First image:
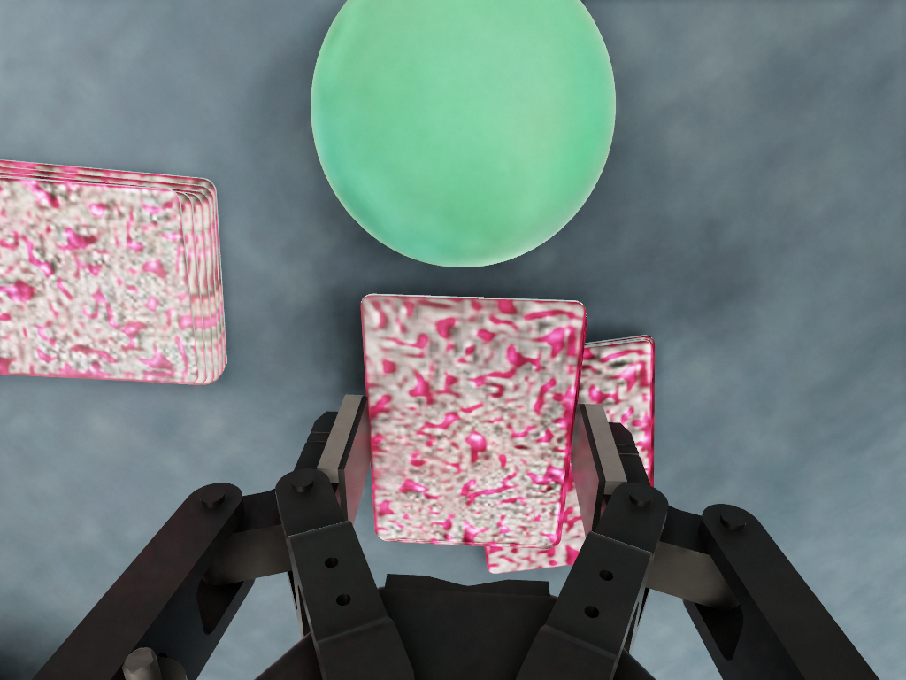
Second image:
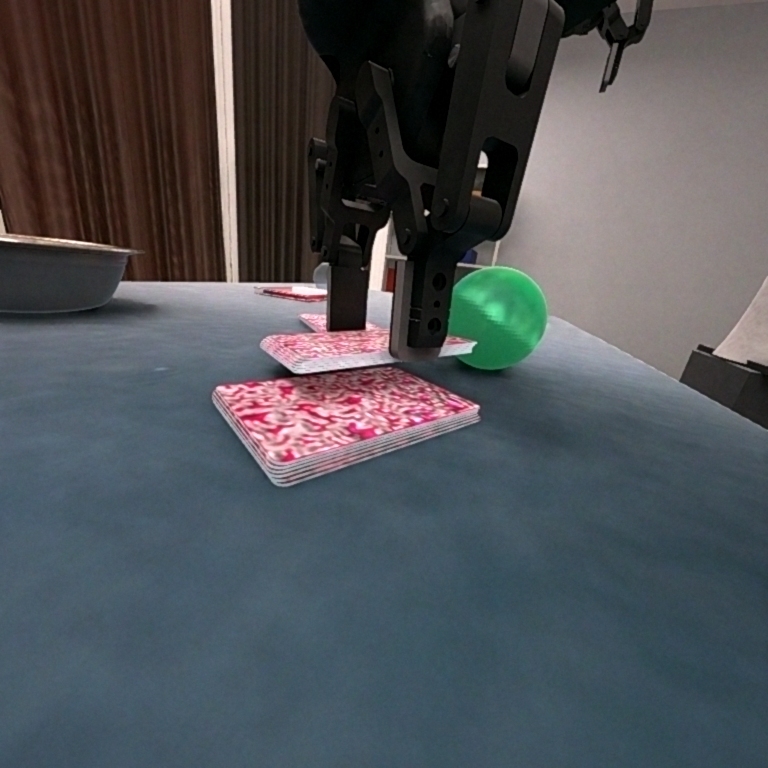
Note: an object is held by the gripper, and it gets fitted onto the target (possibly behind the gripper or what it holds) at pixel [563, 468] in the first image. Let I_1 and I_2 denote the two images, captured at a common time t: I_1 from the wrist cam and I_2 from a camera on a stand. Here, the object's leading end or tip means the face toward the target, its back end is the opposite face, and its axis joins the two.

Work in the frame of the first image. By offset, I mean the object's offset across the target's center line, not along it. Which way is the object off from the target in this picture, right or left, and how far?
Left, 25.6 mm
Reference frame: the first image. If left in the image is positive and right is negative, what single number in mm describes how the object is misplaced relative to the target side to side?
+25.6 mm
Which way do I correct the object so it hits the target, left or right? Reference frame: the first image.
right
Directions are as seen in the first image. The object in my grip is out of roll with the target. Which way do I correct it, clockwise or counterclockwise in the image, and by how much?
Counterclockwise, by 7°.
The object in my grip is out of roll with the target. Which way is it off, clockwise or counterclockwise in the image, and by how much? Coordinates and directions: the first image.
Clockwise, by 7°.
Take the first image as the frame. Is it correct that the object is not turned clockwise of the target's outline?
No
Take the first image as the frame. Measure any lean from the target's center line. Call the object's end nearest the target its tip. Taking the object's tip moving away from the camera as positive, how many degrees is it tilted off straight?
-2°
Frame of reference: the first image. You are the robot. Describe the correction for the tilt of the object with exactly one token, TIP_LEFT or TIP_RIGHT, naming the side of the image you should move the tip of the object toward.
TIP_LEFT
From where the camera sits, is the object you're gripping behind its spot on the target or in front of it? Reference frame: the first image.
In front
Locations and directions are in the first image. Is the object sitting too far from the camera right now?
No
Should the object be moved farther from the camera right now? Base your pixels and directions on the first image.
Yes
